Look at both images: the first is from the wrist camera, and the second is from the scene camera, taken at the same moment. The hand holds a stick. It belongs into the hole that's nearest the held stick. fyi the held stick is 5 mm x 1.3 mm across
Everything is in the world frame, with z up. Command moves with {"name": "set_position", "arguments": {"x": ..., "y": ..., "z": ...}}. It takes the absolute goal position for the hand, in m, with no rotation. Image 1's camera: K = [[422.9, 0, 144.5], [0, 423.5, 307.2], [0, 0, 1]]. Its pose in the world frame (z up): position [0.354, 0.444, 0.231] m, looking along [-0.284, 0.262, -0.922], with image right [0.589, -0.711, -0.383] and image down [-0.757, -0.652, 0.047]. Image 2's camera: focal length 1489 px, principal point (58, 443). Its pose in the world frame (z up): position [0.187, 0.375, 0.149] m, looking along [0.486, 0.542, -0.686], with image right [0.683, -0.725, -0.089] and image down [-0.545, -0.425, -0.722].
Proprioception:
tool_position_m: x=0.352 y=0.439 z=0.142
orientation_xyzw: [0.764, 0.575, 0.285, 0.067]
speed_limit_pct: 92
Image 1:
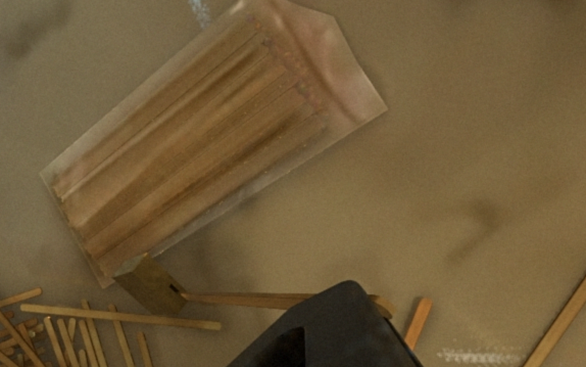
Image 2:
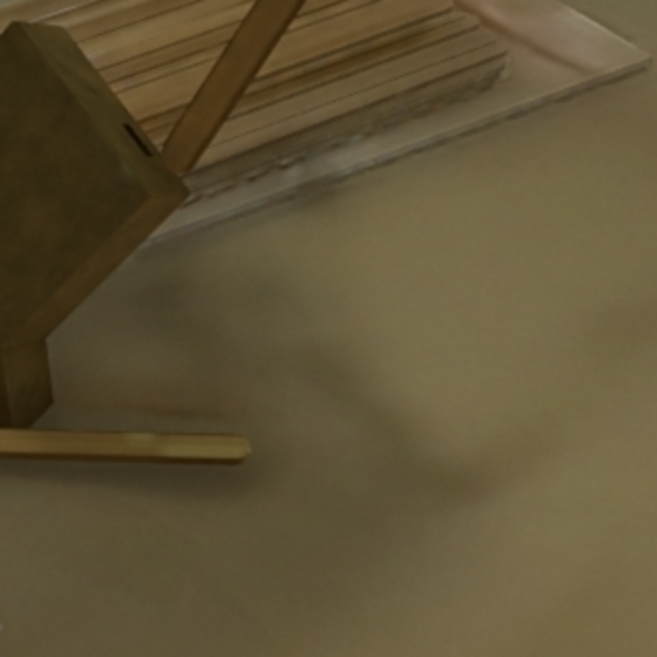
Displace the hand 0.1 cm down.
{"name": "set_position", "arguments": {"x": 0.352, "y": 0.439, "z": 0.141}}
